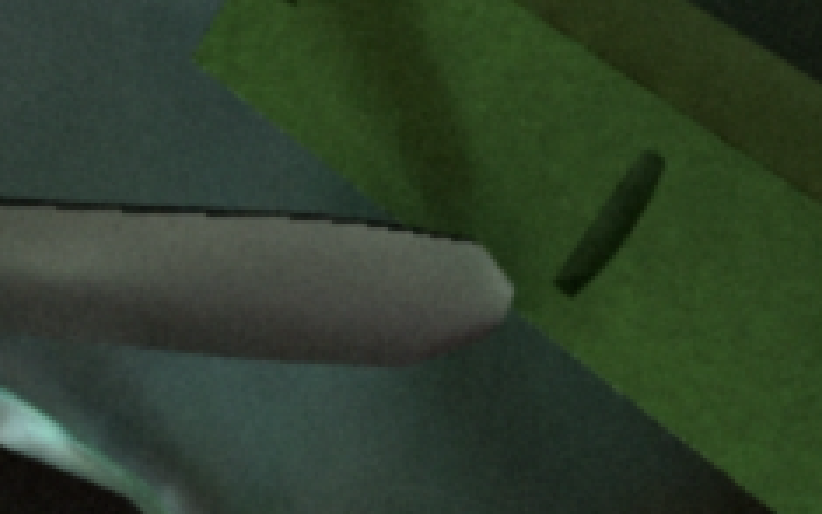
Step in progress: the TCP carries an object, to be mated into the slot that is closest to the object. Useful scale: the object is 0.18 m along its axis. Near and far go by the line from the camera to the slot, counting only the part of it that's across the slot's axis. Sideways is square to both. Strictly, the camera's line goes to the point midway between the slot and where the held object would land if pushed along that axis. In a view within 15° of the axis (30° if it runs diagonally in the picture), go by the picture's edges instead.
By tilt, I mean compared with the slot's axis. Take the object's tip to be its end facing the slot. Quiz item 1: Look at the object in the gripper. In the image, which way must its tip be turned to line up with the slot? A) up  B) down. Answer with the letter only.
A
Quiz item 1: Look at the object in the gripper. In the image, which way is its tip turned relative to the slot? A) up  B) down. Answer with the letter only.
B
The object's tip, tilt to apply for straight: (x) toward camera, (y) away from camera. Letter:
y
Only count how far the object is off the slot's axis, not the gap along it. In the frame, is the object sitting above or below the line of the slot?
Below
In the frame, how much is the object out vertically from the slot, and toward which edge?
6 mm, toward the bottom edge
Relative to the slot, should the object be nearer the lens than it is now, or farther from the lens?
Nearer
